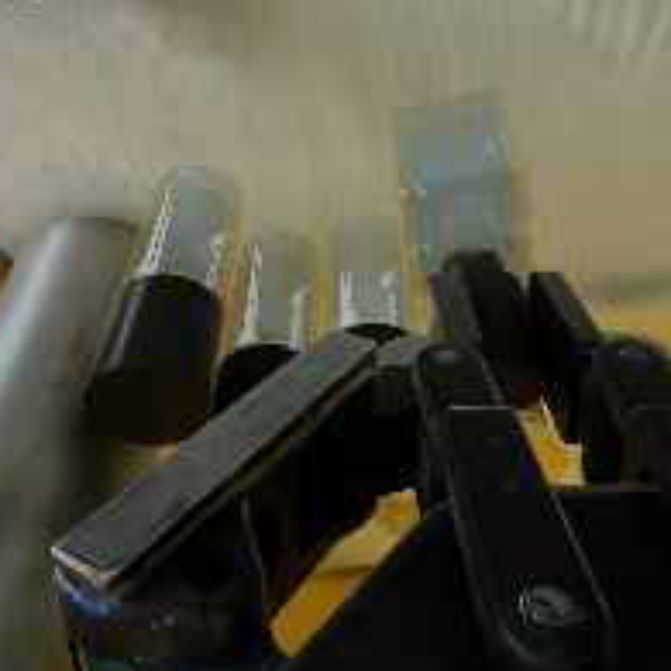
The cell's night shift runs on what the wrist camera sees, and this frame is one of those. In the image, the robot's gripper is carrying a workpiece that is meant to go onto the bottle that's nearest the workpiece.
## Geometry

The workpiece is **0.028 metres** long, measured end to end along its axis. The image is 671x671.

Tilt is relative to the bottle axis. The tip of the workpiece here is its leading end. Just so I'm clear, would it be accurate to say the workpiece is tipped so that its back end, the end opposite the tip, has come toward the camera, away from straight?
No
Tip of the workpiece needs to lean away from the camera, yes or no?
Yes
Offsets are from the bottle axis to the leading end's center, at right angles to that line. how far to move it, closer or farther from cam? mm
closer, 1.7 mm
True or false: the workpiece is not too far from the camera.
False
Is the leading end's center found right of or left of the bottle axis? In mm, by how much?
Left, 0.4 mm
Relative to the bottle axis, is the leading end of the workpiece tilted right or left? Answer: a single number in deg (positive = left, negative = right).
-1
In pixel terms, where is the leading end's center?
[484, 297]
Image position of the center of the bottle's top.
[472, 237]
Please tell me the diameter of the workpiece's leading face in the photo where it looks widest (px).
81 px
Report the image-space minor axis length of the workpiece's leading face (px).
55 px
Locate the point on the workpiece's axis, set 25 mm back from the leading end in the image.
[500, 381]
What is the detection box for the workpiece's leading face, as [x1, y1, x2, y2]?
[444, 269, 525, 324]
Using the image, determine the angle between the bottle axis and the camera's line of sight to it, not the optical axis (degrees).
38 degrees
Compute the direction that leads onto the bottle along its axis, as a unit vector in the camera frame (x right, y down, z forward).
[0.00, -0.64, 0.77]
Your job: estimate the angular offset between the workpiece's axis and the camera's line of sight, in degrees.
47 degrees
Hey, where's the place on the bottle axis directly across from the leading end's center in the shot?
[484, 292]
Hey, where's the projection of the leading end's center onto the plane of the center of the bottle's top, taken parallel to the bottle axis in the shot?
[472, 242]
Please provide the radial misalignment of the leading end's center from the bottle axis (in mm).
1.8 mm
